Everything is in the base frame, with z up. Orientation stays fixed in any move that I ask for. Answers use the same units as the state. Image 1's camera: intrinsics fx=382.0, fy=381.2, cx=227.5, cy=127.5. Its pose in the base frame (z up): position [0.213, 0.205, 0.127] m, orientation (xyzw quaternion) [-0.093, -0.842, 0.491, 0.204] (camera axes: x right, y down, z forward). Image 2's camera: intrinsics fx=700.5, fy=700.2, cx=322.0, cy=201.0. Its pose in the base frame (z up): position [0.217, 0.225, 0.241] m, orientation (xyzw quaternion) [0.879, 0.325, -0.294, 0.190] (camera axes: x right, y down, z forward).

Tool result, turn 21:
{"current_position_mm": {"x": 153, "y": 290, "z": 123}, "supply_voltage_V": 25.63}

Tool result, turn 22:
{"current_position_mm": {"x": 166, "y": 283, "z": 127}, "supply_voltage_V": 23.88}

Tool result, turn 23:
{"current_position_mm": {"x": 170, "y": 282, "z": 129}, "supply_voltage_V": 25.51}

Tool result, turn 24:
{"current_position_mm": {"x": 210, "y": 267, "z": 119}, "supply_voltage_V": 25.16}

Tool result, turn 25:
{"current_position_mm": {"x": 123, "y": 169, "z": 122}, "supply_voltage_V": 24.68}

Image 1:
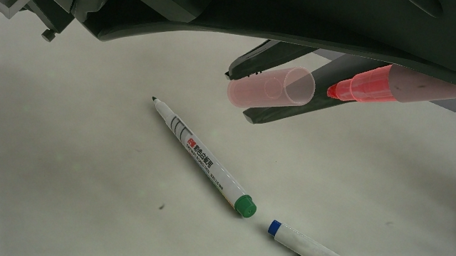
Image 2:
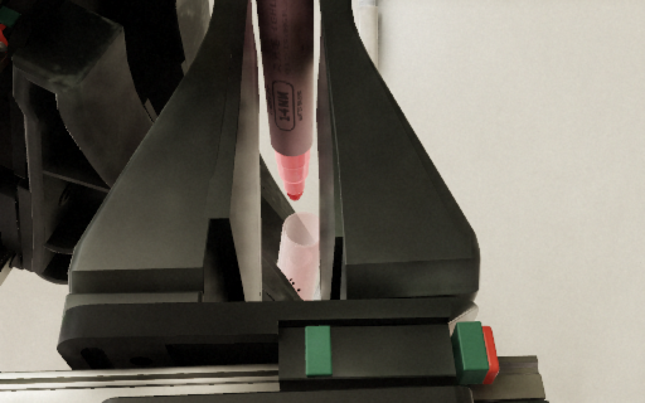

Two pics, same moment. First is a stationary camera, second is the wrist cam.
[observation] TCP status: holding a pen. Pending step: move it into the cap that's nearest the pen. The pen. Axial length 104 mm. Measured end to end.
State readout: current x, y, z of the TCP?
{"x": 123, "y": 169, "z": 122}

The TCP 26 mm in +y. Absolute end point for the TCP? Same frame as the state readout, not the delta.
{"x": 123, "y": 195, "z": 122}

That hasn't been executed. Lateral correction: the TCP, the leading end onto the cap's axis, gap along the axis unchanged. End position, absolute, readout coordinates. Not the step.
{"x": 131, "y": 168, "z": 123}
